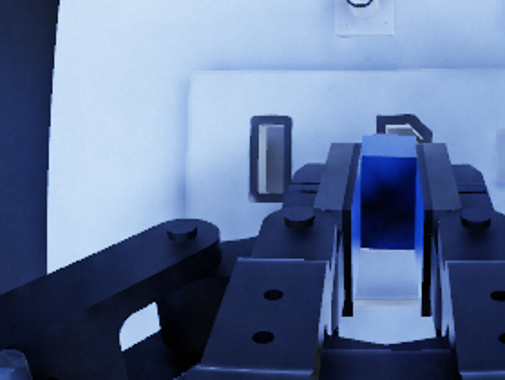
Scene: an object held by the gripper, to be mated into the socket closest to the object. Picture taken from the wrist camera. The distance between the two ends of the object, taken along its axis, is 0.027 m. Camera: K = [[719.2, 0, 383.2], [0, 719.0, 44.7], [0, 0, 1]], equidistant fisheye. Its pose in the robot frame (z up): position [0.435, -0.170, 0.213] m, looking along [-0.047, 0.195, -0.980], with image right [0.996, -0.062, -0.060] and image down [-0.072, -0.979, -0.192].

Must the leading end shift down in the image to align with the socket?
no
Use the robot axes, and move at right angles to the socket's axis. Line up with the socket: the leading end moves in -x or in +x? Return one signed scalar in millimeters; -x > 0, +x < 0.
-3.4
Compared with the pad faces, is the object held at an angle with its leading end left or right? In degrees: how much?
0.4° left
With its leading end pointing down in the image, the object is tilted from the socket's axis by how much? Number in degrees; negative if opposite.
-18.7
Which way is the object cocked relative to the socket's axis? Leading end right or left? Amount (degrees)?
3.1° left
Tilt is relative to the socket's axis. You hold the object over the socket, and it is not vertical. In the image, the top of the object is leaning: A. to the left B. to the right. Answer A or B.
B
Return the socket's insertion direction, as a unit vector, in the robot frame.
[0.00, 0.00, -1.00]
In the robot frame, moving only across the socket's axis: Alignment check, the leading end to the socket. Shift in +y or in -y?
+y
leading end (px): x=387, y=166
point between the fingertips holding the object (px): x=387, y=196
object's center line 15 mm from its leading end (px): x=387, y=185
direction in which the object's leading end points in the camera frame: [0.00, -0.13, 0.99]
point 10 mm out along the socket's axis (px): x=401, y=156
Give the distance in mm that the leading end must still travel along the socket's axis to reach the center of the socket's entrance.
Hard to tell from nearly end-on: roughly 6 to 27 mm. A look from the side would settle it.
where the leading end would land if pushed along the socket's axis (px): x=391, y=168
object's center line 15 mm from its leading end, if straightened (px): x=383, y=164
